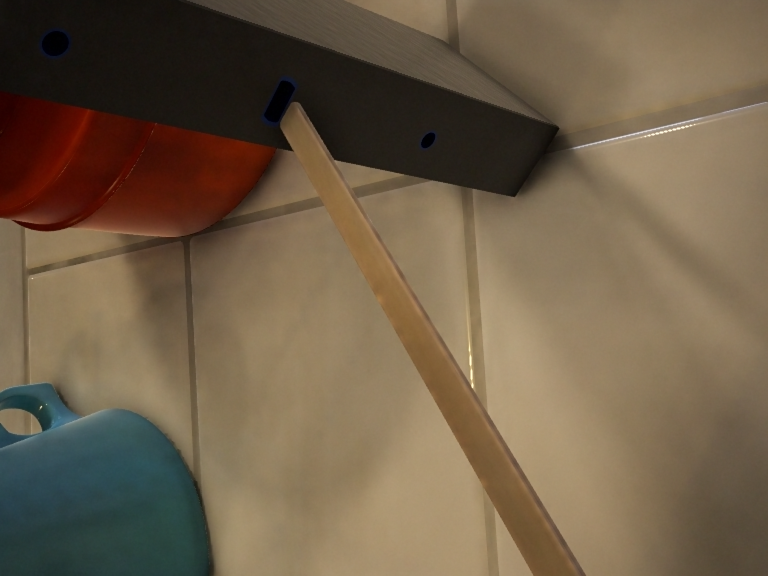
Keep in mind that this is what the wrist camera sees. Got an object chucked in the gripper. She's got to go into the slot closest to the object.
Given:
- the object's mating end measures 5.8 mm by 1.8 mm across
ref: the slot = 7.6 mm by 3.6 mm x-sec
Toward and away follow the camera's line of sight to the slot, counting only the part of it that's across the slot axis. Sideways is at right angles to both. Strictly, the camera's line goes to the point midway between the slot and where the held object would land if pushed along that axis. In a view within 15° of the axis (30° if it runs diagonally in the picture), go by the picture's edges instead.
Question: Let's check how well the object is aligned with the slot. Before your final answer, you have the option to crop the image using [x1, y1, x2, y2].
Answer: [240, 10, 430, 200]
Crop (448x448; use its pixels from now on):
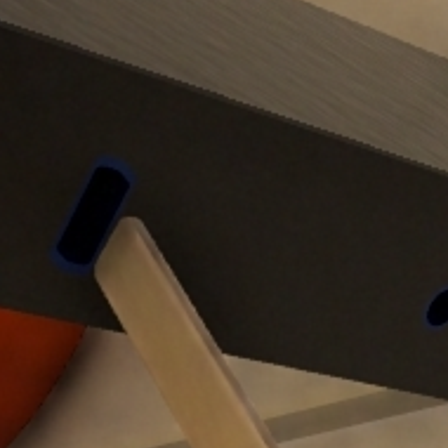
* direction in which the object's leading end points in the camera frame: [-0.39, -0.68, 0.61]
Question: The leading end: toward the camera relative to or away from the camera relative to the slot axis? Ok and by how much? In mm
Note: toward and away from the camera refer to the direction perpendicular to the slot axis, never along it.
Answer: away, 0.2 mm
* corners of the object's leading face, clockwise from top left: (124,210), (140,215), (105,276), (89,272)
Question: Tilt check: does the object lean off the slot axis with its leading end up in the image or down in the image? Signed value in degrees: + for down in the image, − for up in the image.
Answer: -11
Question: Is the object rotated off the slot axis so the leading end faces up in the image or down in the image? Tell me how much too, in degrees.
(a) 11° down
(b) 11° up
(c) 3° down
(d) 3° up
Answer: b
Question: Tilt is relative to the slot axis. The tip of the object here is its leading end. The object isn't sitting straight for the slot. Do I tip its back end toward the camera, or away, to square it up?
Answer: Away
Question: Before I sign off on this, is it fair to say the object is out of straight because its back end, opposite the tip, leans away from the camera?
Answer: No
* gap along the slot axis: 3.1 mm
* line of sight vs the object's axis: 40°
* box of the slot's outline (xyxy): [57, 166, 128, 265]
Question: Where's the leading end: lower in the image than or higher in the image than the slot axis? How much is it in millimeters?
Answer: lower, 0.3 mm
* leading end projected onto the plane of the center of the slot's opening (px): (91,221)
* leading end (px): (114,243)
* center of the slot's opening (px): (93,216)
